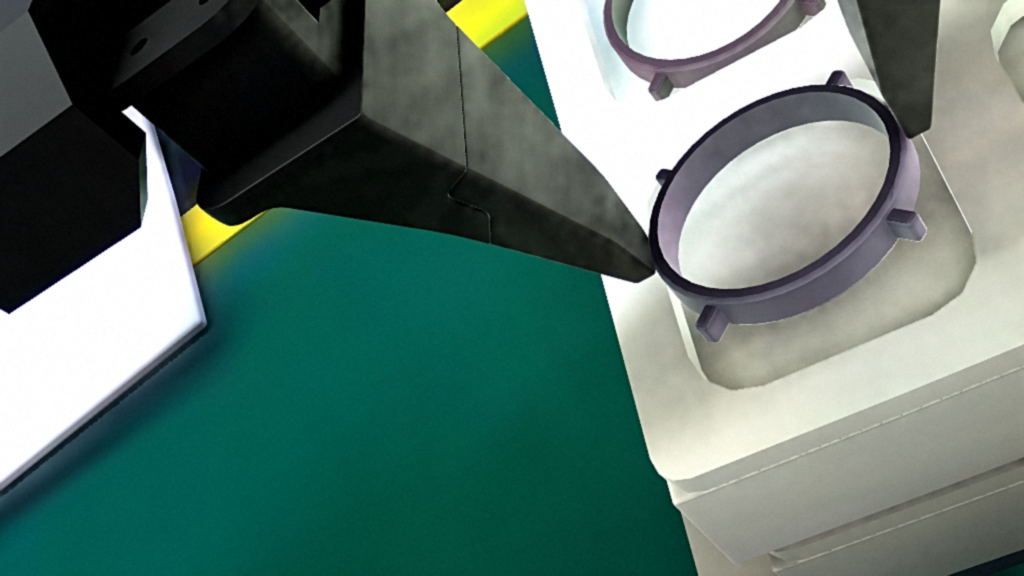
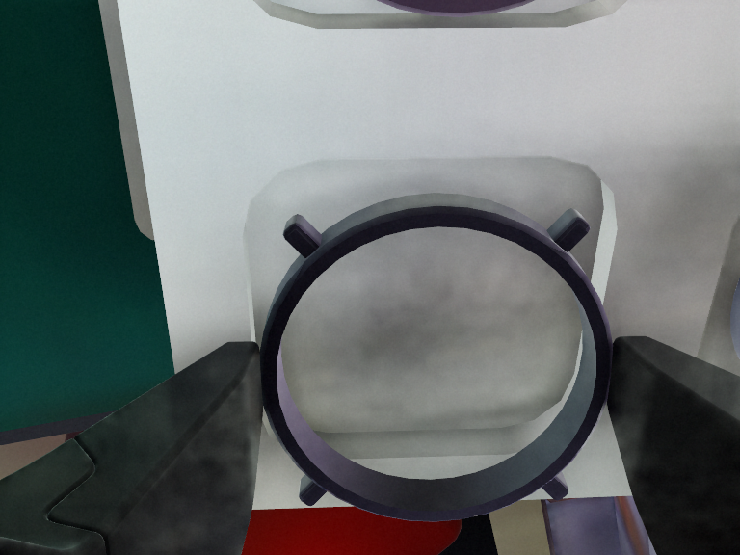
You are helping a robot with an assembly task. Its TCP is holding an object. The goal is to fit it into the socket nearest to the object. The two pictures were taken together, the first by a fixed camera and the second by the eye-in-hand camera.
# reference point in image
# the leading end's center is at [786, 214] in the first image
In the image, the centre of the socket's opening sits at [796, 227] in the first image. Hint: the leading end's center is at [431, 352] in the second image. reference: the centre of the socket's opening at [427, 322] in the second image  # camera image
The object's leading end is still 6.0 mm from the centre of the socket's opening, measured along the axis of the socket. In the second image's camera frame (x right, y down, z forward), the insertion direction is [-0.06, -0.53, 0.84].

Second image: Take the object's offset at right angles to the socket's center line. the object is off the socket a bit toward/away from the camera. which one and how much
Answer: away, 1 mm

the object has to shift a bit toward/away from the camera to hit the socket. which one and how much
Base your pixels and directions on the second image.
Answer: toward, 1 mm

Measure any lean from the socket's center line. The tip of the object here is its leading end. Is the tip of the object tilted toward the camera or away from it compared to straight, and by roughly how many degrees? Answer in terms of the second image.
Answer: Away from the camera, 11°

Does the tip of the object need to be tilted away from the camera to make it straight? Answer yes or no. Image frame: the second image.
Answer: no

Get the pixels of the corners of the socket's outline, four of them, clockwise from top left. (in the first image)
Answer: [634, 182], [884, 57], [1001, 286], [702, 412]

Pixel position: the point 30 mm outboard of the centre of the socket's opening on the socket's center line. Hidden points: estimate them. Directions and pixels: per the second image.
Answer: [457, 474]

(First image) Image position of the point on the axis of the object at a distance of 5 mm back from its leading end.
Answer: [774, 195]

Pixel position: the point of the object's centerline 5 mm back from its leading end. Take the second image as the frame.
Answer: [434, 369]

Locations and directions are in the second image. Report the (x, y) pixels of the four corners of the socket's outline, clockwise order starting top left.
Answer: [235, 156], [633, 152], [575, 452], [258, 463]

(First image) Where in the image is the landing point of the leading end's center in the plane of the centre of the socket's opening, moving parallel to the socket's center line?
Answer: [798, 231]

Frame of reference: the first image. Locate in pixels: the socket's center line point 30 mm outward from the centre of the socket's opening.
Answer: [733, 131]

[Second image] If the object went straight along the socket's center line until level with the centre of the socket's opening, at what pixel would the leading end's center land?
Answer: [426, 327]
